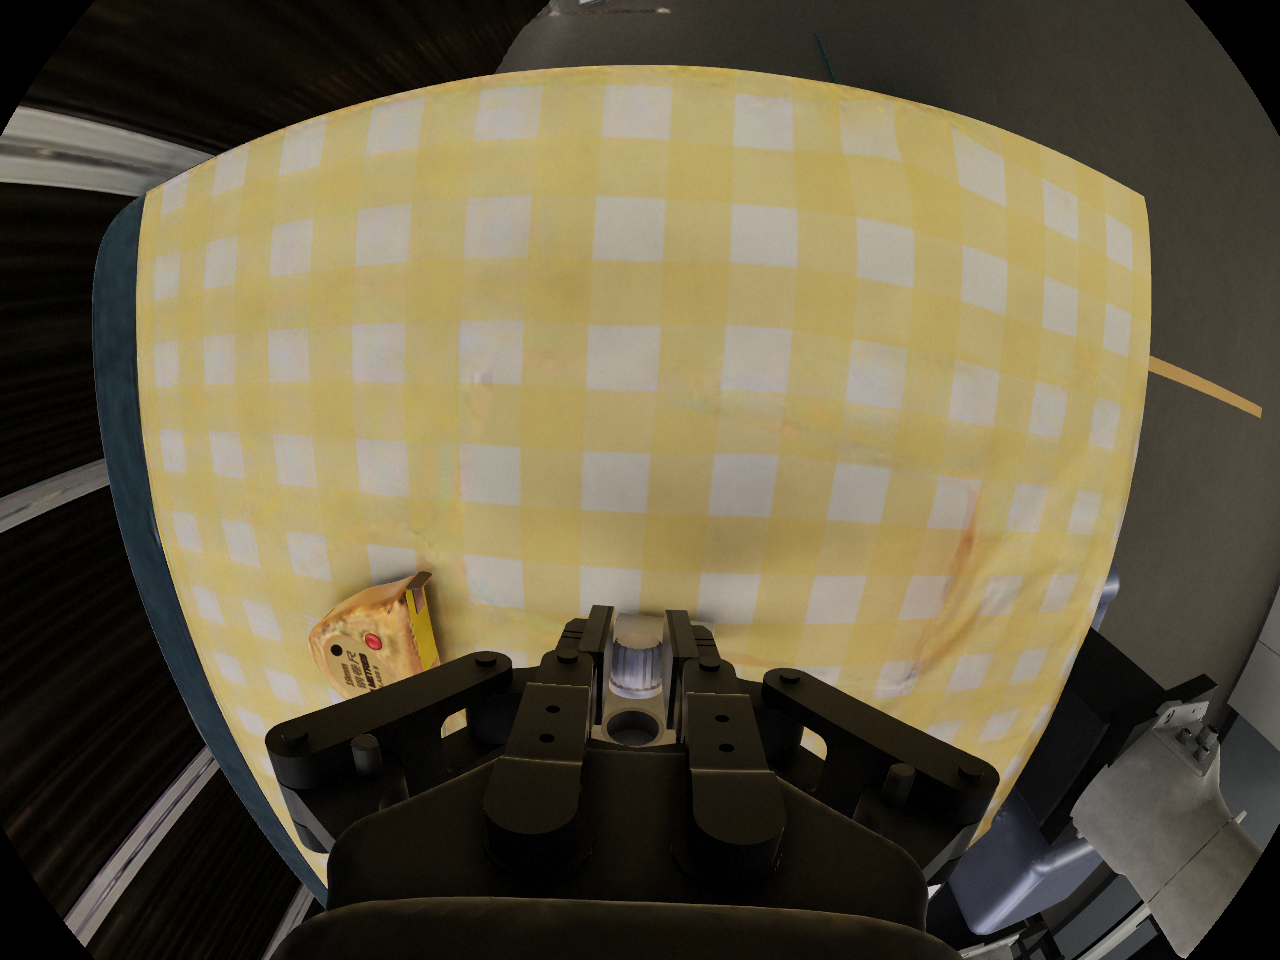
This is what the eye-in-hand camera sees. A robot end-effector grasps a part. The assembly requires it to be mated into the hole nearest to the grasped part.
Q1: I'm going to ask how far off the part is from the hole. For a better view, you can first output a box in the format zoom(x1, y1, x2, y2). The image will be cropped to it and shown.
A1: zoom(560, 640, 710, 790)
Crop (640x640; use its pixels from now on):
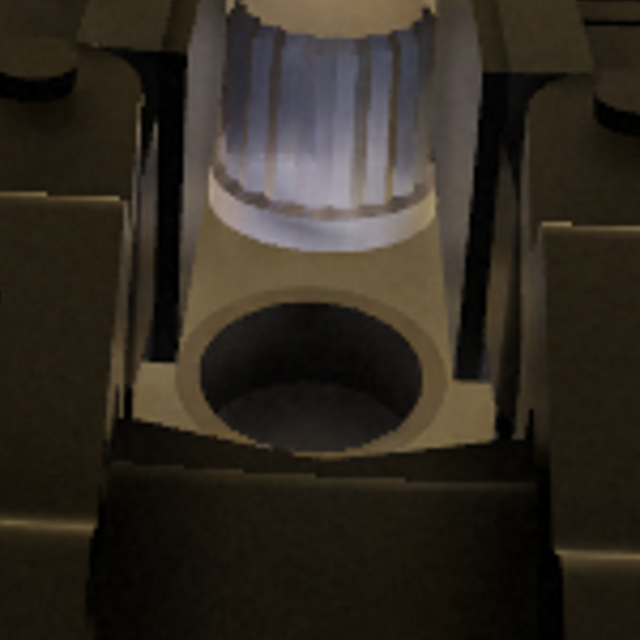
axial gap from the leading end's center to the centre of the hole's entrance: 19.4 mm
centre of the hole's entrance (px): (311, 374)
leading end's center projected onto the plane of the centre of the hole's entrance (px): (314, 378)
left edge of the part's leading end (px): (209, 193)
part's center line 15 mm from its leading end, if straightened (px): (329, 42)
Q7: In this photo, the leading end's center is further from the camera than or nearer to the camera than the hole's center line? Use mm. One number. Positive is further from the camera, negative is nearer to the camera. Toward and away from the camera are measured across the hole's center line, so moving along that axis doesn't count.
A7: -0.4
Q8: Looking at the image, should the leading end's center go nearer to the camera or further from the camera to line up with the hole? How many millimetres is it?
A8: further, 0.4 mm
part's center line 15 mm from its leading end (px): (332, 20)
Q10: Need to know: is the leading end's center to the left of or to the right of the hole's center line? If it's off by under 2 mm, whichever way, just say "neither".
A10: neither
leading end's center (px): (322, 200)
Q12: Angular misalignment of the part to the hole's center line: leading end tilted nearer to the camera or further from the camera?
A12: nearer
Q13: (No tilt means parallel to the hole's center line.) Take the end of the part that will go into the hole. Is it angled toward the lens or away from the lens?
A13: Toward the lens
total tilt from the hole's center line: 13°
